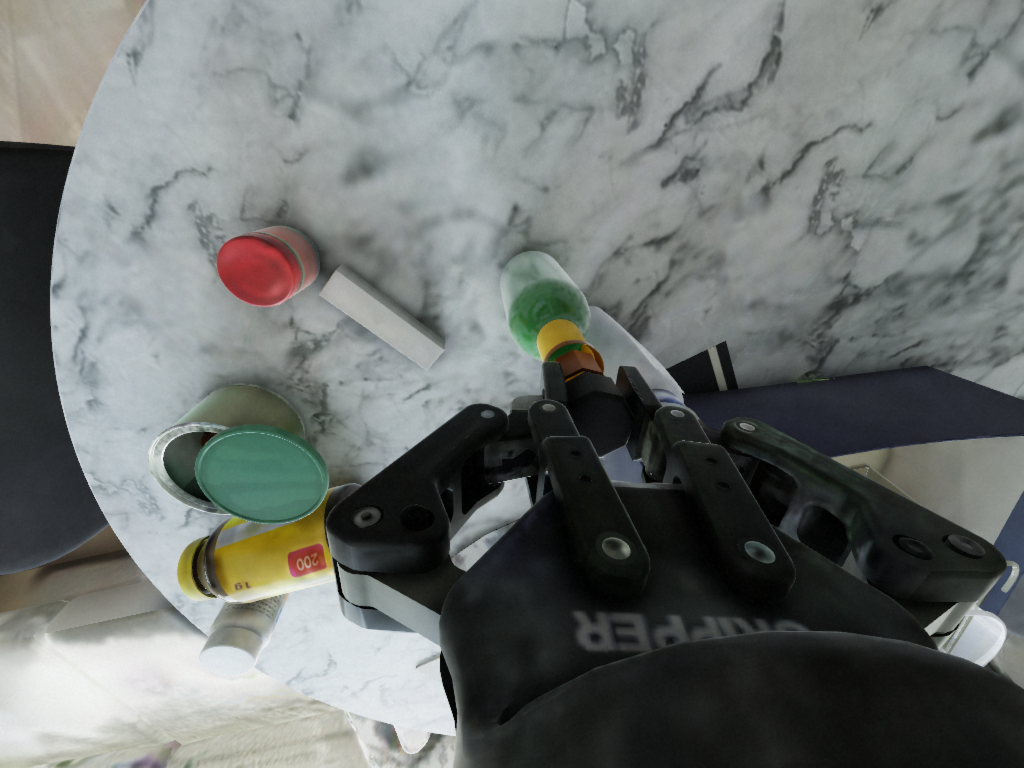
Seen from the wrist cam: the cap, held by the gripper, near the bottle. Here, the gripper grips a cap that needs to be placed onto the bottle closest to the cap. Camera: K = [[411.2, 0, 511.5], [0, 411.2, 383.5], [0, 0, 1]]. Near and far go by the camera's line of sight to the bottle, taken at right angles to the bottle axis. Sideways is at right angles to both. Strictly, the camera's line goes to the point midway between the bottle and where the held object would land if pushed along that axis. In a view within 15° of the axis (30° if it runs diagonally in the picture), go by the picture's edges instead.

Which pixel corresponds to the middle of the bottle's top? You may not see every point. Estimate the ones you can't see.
[583, 392]
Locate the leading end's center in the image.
[587, 401]
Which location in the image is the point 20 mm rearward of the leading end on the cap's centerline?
[597, 425]
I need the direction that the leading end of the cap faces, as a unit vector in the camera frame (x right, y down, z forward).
[-0.01, -0.37, 0.93]
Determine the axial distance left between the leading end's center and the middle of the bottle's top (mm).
2.4 mm
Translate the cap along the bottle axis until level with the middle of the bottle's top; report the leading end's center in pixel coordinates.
[585, 398]
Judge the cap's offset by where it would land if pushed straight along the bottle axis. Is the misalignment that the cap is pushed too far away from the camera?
Yes
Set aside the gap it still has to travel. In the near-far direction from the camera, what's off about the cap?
It's too far from the camera.
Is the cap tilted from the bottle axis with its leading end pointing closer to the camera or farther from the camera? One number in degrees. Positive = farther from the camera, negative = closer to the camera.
7.4
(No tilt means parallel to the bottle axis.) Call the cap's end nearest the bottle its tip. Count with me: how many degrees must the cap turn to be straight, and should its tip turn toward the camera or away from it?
7.4 degrees, toward the camera.
